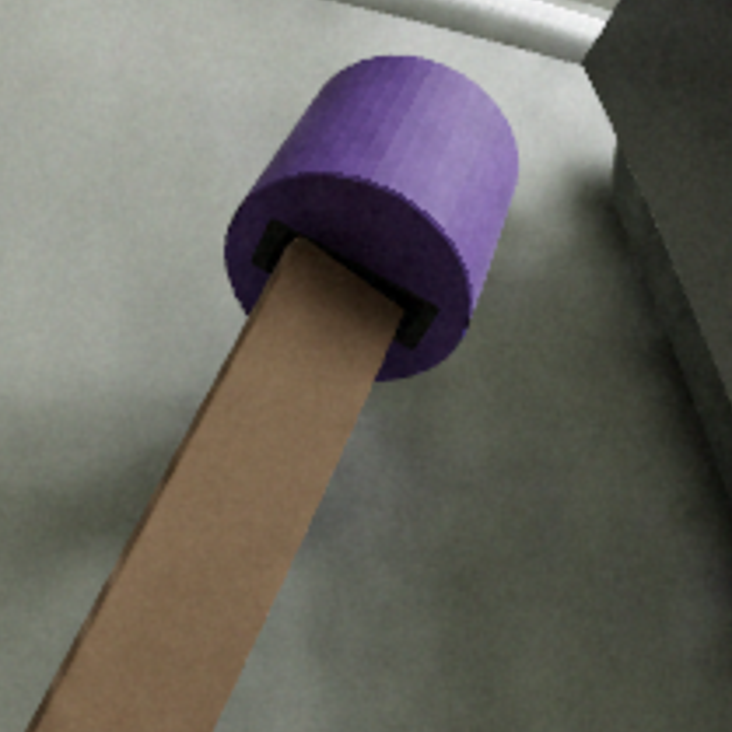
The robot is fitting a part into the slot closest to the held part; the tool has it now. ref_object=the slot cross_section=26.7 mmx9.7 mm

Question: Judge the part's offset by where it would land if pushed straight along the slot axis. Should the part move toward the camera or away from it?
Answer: away
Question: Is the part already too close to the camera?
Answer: Yes
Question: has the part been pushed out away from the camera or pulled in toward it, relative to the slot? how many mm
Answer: pulled in toward the camera, 3 mm
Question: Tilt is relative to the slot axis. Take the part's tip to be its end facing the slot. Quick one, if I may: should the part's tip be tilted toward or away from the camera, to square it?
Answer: Away
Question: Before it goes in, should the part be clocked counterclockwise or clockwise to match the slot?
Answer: counterclockwise
